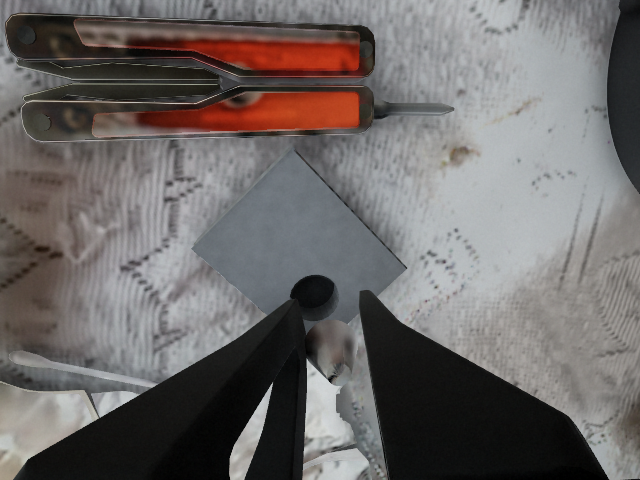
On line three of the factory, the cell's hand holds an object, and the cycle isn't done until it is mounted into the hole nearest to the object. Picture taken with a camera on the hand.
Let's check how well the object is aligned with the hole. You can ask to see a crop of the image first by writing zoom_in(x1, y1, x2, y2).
zoom_in(260, 250, 430, 420)
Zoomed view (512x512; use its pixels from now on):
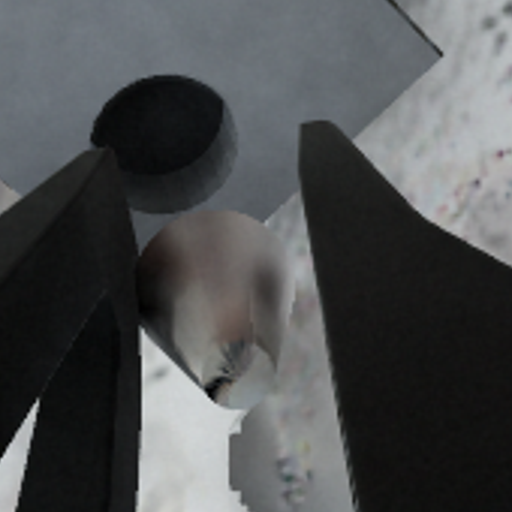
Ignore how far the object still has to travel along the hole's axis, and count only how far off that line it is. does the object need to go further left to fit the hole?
yes
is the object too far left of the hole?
no
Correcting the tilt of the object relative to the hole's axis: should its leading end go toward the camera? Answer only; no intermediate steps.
yes
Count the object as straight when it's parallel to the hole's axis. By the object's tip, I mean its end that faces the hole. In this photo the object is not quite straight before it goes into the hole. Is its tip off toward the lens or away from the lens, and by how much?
Away from the lens, 6°
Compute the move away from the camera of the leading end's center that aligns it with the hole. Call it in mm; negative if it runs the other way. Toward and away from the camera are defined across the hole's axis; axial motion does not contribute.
-3
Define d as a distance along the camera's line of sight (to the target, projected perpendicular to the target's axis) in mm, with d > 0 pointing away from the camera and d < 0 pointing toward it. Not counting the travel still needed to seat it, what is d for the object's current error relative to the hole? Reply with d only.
3
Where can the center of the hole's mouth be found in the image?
(164, 145)
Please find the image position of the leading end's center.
(213, 287)
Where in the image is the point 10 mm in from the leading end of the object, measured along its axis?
(227, 333)
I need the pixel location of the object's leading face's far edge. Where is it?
(235, 361)
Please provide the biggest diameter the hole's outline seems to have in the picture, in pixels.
151
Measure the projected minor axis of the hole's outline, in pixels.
138
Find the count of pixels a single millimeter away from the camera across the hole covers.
7.8
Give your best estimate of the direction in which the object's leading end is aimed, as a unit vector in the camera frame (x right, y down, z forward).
[-0.10, -0.15, 0.98]
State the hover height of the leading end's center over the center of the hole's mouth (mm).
28
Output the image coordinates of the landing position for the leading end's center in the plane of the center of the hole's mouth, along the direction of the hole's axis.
(177, 169)
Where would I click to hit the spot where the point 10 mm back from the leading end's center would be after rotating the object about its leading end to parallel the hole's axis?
(230, 343)
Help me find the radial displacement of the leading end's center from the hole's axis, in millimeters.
4
